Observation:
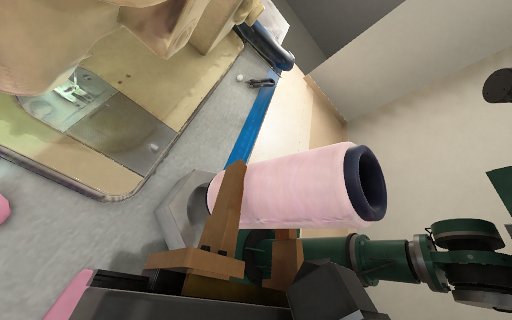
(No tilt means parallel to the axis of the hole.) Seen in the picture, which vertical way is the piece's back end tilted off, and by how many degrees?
Down, 6°
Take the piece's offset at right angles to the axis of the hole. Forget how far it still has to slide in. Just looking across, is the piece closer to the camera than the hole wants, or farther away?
farther away
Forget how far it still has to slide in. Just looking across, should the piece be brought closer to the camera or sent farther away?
closer
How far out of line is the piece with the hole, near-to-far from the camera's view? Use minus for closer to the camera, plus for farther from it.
+4 mm
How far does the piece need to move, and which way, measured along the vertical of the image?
4 mm toward the bottom
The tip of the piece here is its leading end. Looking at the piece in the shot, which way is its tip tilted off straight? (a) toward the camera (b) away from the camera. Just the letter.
b
